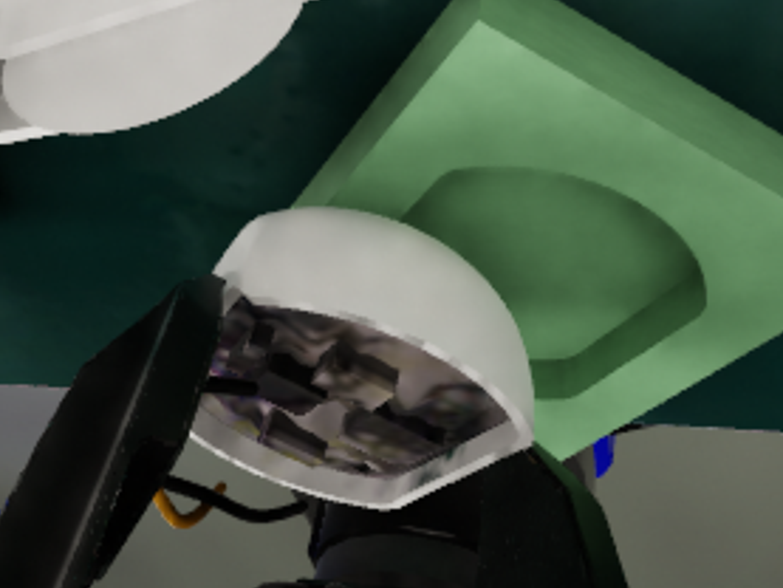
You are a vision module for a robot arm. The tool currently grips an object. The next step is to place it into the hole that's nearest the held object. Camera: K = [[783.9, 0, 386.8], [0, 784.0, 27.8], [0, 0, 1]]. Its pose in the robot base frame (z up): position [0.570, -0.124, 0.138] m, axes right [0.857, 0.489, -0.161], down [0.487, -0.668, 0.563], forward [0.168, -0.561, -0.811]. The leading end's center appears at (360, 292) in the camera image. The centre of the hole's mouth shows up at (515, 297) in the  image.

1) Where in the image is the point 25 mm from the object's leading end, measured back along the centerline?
(331, 400)
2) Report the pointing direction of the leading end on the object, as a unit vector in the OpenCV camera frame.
[0.21, -0.62, 0.76]
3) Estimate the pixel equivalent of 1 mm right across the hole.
4.5
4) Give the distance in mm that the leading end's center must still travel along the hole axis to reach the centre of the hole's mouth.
5.9 mm
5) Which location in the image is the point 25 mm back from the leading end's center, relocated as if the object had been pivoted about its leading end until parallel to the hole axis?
(337, 397)
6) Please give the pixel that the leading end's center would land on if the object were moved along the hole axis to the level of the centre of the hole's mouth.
(365, 271)
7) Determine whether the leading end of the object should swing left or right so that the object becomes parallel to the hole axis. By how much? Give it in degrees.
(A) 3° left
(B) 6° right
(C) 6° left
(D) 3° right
A
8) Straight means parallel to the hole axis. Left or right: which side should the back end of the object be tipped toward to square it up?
Right
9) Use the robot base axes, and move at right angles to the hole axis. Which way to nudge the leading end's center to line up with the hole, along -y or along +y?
+y
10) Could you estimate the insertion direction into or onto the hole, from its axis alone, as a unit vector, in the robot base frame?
[0.00, 0.00, -1.00]
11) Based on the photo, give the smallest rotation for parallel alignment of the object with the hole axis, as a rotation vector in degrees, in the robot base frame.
[-5, 1, 0]
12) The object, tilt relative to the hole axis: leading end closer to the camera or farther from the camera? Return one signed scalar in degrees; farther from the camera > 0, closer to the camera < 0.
-4
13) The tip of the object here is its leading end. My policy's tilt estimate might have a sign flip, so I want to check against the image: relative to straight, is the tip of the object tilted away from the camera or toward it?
The tip is tilted toward the camera.
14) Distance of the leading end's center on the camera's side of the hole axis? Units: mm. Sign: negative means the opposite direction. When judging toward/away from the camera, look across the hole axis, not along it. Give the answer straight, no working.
+0.6
